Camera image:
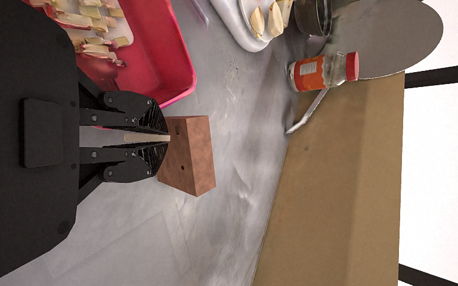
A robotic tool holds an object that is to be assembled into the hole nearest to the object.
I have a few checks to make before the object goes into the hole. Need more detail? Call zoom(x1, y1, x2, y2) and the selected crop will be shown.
zoom(90, 80, 190, 180)
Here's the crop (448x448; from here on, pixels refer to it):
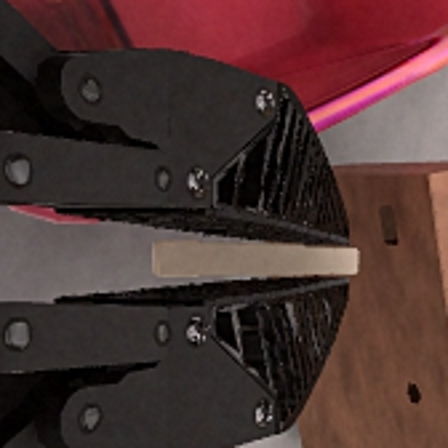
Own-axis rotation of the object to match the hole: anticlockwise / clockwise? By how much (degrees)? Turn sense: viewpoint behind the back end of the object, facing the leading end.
Unclear from this view: somewhere between 27° clockwise and 13° anticlockwise. I'd look again from closer, or from another side.
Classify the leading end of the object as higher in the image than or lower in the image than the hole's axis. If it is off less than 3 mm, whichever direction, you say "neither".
lower
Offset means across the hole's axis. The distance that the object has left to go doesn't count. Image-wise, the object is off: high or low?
Low
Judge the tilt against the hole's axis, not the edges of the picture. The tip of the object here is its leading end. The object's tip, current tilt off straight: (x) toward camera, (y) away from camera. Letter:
y
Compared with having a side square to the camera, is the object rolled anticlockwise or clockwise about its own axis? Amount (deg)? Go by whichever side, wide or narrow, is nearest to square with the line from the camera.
Hard to tell from this view: probably between 22° clockwise and 18° anticlockwise. I'd look again from closer, or from another side.
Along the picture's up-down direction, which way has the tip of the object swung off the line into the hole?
Downward
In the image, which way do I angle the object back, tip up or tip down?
Tip up
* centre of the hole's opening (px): (388,225)
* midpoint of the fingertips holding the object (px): (331,260)
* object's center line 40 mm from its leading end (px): (186,258)
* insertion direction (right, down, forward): [0.65, -0.22, 0.73]
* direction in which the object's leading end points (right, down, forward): [0.65, -0.01, 0.76]
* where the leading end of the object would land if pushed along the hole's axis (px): (391,252)
